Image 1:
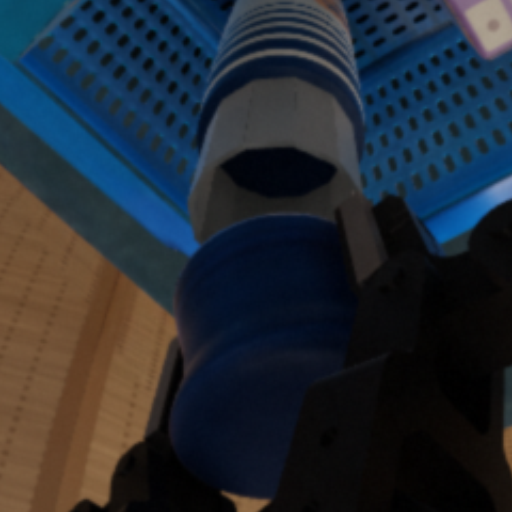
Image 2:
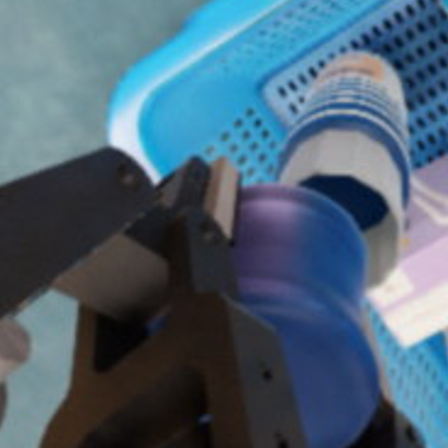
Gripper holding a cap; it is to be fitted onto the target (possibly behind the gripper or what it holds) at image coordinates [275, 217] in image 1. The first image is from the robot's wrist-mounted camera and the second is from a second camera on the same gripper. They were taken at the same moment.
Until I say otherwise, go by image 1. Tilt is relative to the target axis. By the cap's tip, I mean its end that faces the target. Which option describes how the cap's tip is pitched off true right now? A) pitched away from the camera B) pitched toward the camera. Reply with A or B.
A
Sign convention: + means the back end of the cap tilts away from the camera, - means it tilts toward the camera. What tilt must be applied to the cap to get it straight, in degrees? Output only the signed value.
+5
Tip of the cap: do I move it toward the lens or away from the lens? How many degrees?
Toward the lens, 5°
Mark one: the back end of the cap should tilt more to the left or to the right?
left
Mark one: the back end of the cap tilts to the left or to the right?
right
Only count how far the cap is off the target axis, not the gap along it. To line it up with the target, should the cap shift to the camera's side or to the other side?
the camera's side
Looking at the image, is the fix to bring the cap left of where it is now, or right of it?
The fix is to bring it left.
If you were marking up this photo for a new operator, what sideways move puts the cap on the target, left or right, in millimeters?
Left, 1.4 mm
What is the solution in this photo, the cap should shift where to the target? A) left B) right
A
